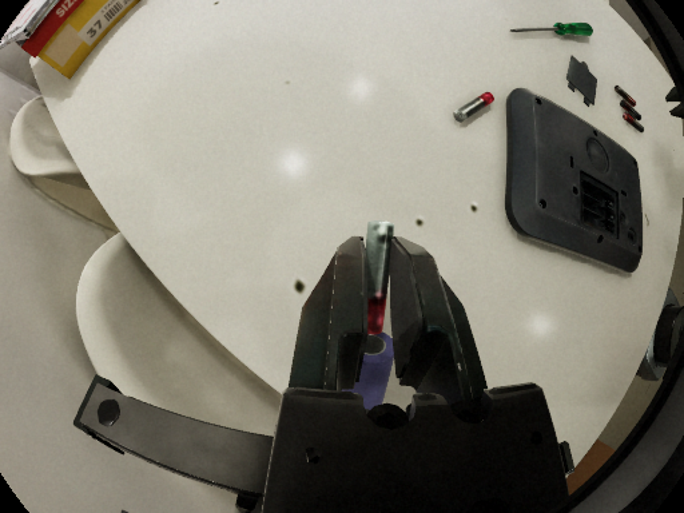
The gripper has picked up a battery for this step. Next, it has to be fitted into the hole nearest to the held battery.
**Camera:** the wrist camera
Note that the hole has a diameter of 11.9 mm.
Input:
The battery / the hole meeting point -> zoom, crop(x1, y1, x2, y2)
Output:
crop(300, 240, 440, 380)
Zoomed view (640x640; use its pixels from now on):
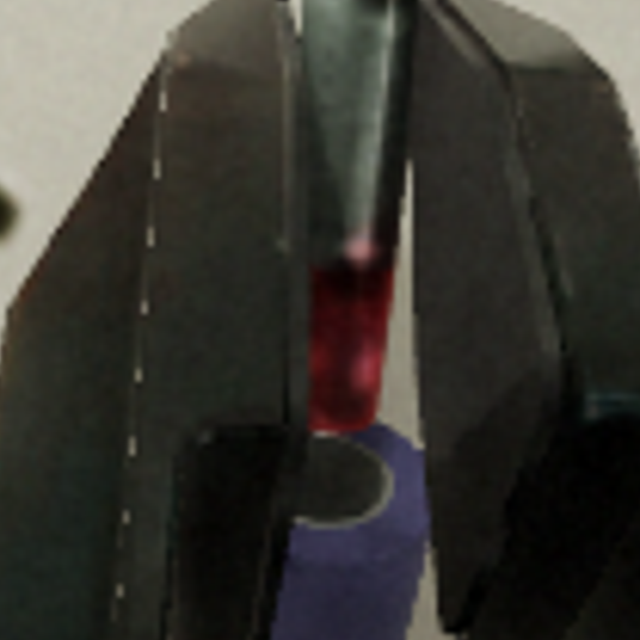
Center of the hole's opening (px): [320, 477]
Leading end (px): [316, 428]
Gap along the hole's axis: 5.6 mm
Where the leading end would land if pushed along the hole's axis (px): [309, 477]
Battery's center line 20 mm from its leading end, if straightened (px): [345, 230]
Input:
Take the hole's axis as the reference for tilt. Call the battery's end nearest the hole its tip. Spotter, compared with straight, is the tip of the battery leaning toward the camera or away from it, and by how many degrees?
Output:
Toward the camera, 17°
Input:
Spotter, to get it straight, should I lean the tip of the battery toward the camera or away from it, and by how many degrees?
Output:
Away from the camera, 17°
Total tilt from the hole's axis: 18°
